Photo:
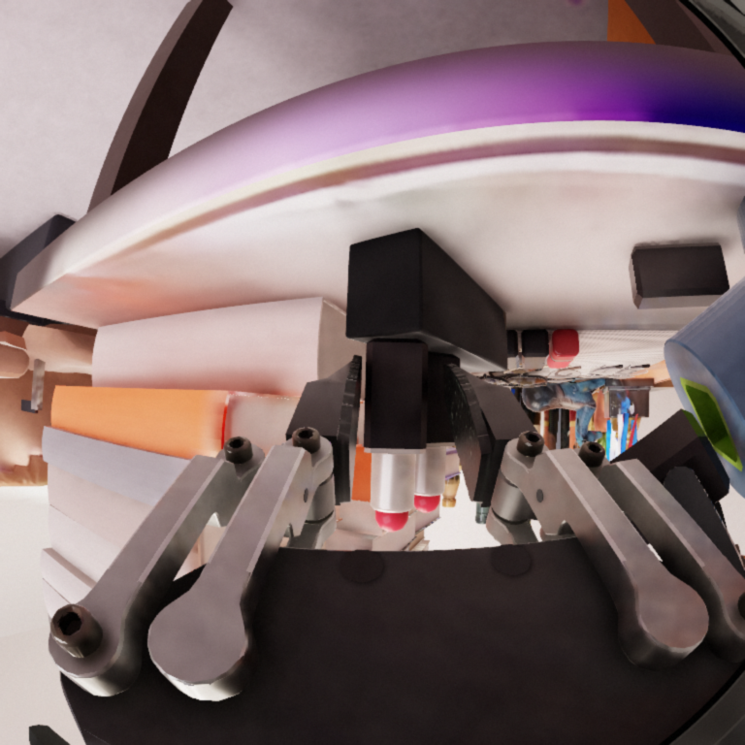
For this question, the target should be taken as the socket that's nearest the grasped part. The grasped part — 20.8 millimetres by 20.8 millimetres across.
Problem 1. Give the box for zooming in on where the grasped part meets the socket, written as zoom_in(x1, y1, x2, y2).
zoom_in(525, 330, 745, 550)
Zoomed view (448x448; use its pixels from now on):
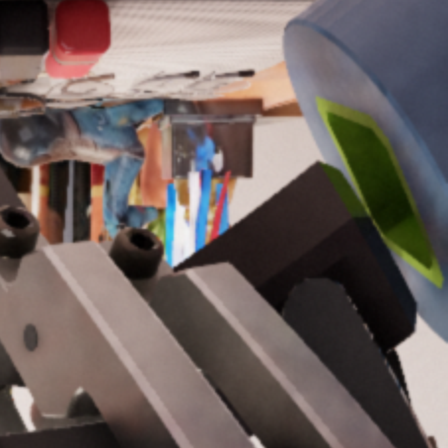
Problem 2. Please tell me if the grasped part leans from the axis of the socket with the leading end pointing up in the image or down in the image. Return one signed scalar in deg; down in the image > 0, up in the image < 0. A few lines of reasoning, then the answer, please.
Leading end at (379, 235)
10 mm back along its center line: (319, 281)
If it were straight, that would be at (318, 279)
The difference has a component of 1.9 px down in the image
At about 7.51 px/mm, that's 1.9 / 7.51 = 0.3 mm
Its back end leans asin(0.3 / 10) = 2° that way, so its leading end points up in the image
Final answer: -2
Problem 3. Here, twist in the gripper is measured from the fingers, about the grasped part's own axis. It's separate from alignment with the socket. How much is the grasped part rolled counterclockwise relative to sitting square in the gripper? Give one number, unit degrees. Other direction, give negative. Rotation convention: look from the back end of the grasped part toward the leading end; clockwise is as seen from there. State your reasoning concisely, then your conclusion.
Across its leading end, its midline runs from (347, 180) to (407, 286)
Square in the fingers, that would run from (345, 176) to (410, 291)
So it's rolled about 8° clockwise
Final answer: -8
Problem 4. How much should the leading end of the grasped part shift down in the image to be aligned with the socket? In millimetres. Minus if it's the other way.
-5.4
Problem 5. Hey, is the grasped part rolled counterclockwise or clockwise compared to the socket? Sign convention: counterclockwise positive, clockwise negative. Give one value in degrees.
-8
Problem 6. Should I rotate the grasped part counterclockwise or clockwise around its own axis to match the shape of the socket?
counterclockwise
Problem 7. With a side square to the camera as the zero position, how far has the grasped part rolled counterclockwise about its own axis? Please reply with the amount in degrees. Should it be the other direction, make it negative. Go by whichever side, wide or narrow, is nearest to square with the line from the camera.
-36
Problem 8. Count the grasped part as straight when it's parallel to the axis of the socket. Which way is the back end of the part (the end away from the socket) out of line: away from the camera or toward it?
Away from the camera
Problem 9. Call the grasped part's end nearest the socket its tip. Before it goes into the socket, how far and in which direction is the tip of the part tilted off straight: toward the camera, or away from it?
12° toward the camera
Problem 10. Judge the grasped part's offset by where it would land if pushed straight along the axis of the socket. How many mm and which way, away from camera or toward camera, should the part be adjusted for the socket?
8.8 mm away from the camera.
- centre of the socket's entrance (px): (378, 187)
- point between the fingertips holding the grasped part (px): (288, 234)
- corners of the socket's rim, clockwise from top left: (321, 108), (378, 131), (437, 276), (377, 230)
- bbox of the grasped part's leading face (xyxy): [327, 149, 430, 329]
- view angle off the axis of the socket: 76 degrees
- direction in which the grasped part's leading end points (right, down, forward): [0.58, -0.61, -0.54]
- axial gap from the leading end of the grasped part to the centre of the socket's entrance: 5.4 mm
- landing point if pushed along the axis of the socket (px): (411, 211)
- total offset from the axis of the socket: 10.3 mm
